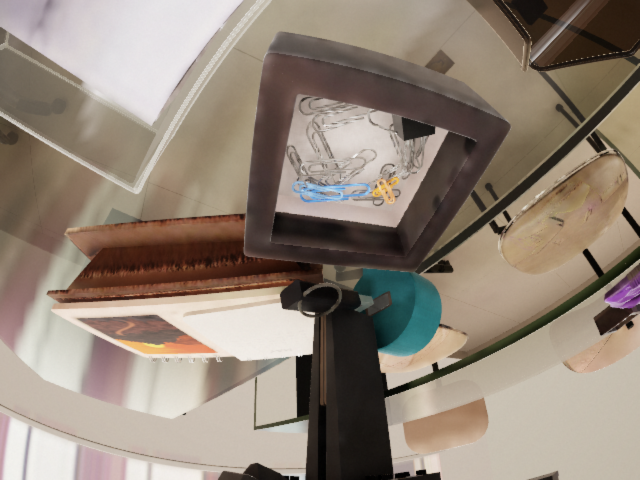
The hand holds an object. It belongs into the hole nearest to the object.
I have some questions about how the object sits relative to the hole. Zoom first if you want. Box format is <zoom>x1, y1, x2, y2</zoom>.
<zoom>290, 210, 430, 350</zoom>
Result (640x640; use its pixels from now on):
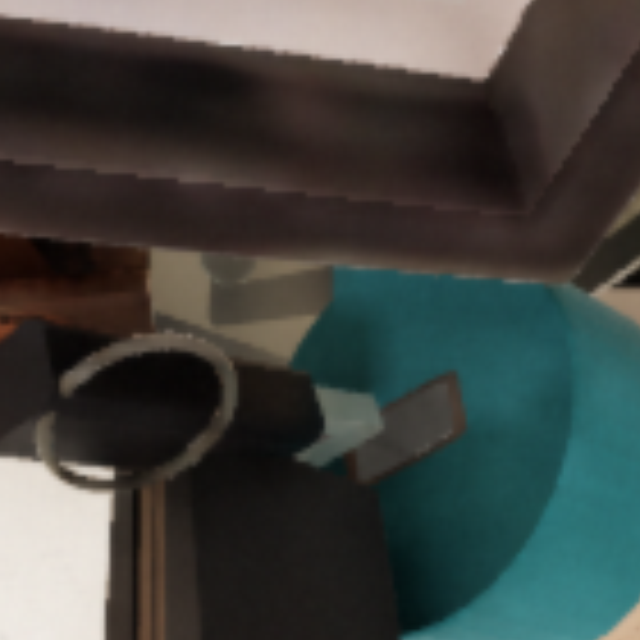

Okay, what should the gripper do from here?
Tilt the object's back end 8.7° up in the image and 8.7° away from the camera, pivoting on its leading end. Shift the object 3 mm up in the image and 3 mm towards the camera. Then guide it straight in.

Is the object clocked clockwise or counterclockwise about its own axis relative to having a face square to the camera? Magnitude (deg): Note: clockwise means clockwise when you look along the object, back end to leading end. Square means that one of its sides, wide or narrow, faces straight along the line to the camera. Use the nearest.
30.8° counterclockwise

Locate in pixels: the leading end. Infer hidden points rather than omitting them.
x=339, y=434

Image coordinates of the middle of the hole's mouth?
x=402, y=432

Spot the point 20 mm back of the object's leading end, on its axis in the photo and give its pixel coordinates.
x=214, y=418

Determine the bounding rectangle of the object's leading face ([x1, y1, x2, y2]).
[295, 392, 385, 475]

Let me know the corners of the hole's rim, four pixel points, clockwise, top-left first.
x=352, y=431, x=445, y=378, x=455, y=433, x=359, y=485

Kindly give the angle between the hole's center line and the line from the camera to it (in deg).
44.8

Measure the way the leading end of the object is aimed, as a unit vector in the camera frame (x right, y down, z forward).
[0.73, 0.23, 0.64]

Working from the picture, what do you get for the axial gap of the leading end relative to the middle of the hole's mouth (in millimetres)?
6

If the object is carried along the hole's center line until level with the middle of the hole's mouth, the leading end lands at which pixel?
x=376, y=448

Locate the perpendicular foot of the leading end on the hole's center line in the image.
x=365, y=417
